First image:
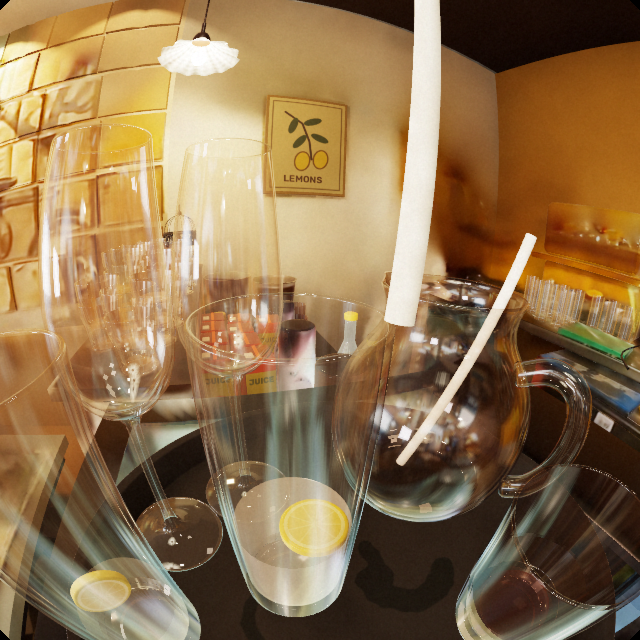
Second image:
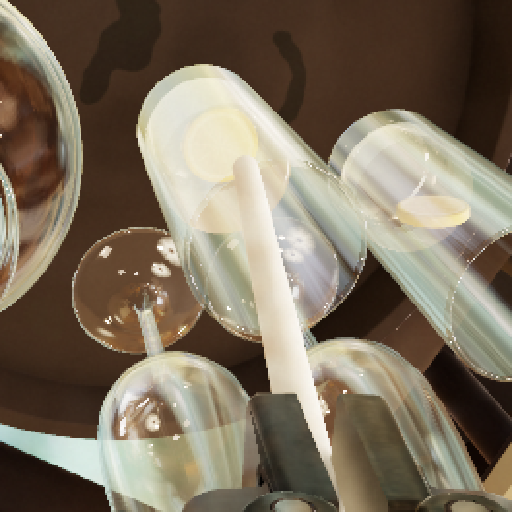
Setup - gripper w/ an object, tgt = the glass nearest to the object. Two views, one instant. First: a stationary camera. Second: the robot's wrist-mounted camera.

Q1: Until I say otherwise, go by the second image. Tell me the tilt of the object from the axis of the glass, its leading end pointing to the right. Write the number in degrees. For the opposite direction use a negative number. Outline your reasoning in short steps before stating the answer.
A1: Leading end at (244, 168)
50 mm back along its center line: (256, 219)
If it were straight, that would be at (283, 219)
The difference has a component of 26.7 px to the left
At about 3.7 px/mm, that's 26.7 / 3.7 = 7.2 mm
Its back end leans asin(7.2 / 50) = 8° that way, so its leading end points to the right
Answer: 8

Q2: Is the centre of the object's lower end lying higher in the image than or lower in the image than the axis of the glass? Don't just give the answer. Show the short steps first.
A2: Leading end at (244, 168), glass at (275, 250)
Gap along the axis ≈ 2.9 mm
Pushed straight in, it lands at (243, 165)
Its miss has a component of 86.6 px toward the top of the picture
Scale that way ≈ 3.06 px/mm
Offset = 86.6 / 3.06 = 28.3 mm
Answer: Higher

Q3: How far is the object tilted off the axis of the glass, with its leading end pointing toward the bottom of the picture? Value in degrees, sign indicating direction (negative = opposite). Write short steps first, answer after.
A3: Leading end at (244, 168)
50 mm back along its center line: (256, 219)
If it were straight, that would be at (283, 219)
The difference has a component of 0.3 px toward the bottom of the picture
At about 3.62 px/mm, that's 0.3 / 3.62 = 0.1 mm
Its back end leans asin(0.1 / 50) = 0° that way
Answer: 0

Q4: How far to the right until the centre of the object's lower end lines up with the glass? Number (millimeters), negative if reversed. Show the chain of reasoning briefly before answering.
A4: Leading end at (244, 168), glass at (275, 250)
Gap along the axis ≈ 2.9 mm
Pushed straight in, it lands at (243, 165)
Its miss has a component of 37.9 px to the left
Scale that way ≈ 3.12 px/mm
Offset = 37.9 / 3.12 = 12.1 mm
Answer: 12.1
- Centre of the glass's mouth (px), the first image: (289, 317)
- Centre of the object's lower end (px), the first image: (399, 322)
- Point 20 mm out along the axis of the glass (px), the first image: (290, 246)
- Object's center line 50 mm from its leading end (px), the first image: (423, 134)
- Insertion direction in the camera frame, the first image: [-0.03, 0.95, 0.32]
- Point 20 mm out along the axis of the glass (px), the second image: (290, 273)
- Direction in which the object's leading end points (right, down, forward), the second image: [0.05, -0.44, 0.90]
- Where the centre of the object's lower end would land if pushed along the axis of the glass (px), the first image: (398, 333)

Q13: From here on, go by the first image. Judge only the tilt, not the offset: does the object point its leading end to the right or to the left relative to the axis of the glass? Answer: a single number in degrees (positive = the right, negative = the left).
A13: -5

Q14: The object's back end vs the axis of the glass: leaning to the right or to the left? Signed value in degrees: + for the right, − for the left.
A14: 5

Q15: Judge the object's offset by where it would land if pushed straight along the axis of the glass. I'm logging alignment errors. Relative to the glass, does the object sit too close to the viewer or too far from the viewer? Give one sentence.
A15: It sits too close to the viewer.

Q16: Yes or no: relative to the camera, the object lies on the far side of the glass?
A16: No
